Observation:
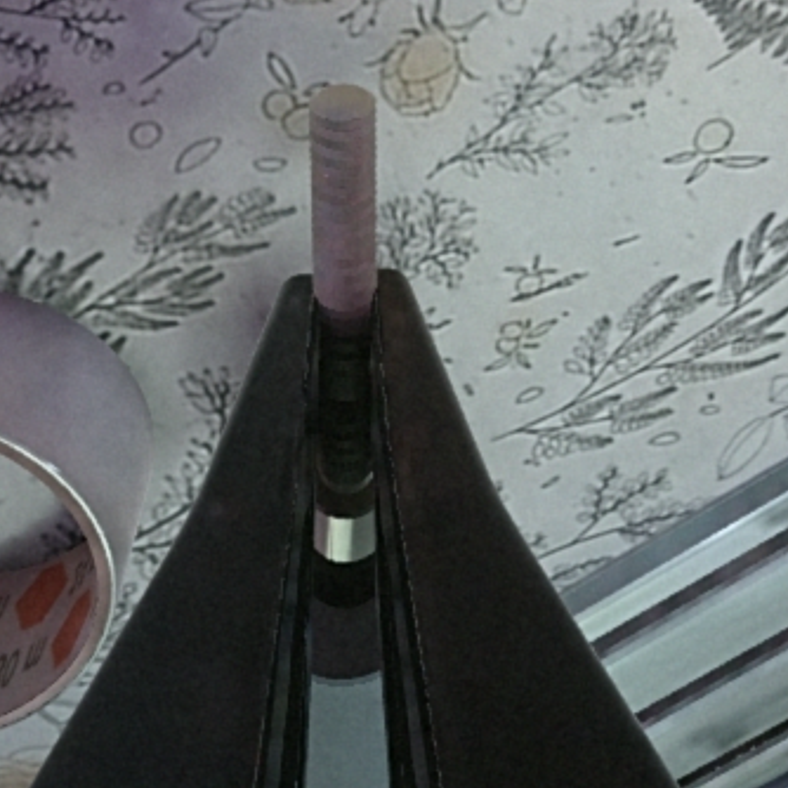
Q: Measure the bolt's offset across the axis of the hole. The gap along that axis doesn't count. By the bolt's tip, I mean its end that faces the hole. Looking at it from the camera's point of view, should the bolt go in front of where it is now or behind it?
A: behind
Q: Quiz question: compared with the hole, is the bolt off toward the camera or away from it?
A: Toward it
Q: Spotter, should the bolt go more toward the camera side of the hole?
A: No
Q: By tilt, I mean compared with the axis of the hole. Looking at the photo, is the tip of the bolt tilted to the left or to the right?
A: To the left.
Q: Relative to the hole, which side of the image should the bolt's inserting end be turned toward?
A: Right
